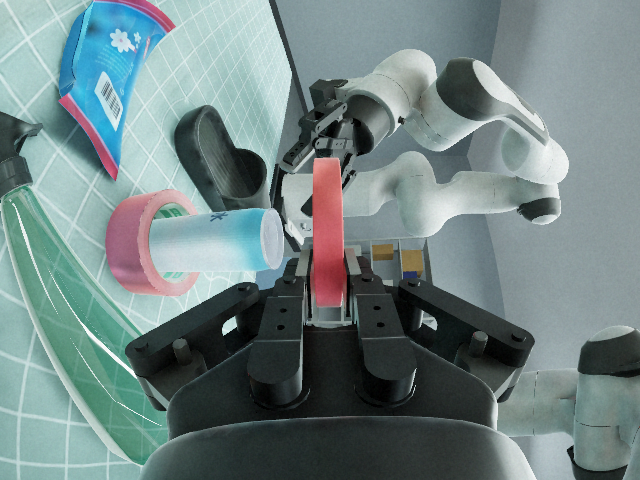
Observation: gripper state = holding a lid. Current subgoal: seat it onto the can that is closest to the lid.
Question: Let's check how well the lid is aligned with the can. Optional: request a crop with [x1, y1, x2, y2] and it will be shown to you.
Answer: [160, 110, 400, 350]
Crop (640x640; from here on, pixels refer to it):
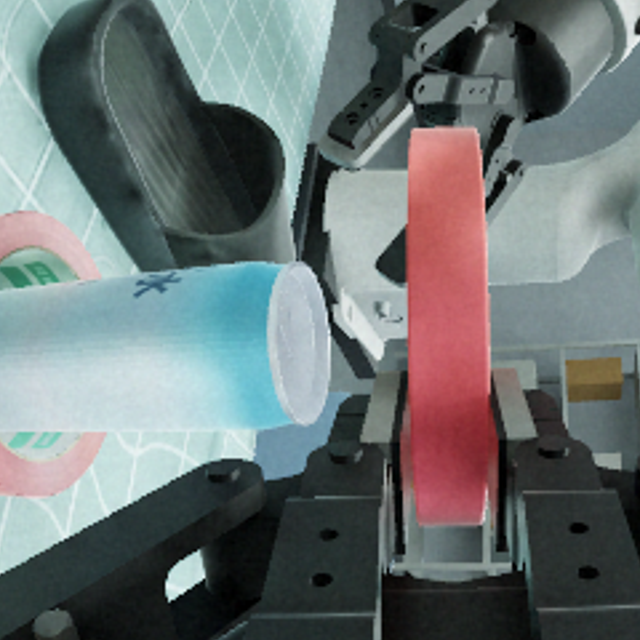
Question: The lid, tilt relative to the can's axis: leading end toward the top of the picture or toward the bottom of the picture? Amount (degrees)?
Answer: up, 2°
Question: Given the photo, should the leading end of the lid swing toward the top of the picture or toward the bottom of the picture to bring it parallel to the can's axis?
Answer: down
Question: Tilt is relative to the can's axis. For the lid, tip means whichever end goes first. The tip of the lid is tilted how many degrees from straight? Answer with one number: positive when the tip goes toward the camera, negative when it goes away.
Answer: +9°
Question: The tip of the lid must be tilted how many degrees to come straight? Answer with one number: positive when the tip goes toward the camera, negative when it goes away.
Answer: -9°
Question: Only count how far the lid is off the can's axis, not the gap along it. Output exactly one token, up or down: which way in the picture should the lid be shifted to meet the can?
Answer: down
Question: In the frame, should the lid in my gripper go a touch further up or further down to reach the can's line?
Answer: down
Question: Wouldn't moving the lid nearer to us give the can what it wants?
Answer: No
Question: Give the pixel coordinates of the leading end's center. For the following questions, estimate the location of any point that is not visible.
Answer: [417, 327]
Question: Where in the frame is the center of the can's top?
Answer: [306, 343]
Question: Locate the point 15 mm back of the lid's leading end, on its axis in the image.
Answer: [478, 326]
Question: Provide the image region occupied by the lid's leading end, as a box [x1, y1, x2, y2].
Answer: [406, 128, 424, 526]
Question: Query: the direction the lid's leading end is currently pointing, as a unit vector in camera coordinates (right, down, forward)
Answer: [-1.00, 0.02, 0.03]
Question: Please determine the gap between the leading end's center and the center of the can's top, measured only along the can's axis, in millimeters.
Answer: 41 mm
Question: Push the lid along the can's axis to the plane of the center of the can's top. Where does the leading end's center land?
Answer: [262, 336]
